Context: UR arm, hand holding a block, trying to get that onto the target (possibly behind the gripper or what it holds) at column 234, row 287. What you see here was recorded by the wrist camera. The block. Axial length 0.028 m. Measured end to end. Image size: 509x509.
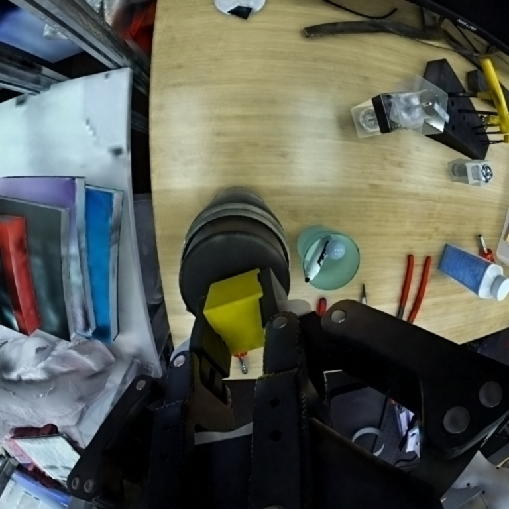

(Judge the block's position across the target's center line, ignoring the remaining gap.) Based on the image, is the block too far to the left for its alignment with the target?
No
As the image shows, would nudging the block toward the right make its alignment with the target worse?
Yes
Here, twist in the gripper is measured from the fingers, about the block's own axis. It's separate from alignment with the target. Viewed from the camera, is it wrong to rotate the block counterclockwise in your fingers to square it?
No
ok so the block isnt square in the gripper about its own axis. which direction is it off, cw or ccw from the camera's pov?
cw
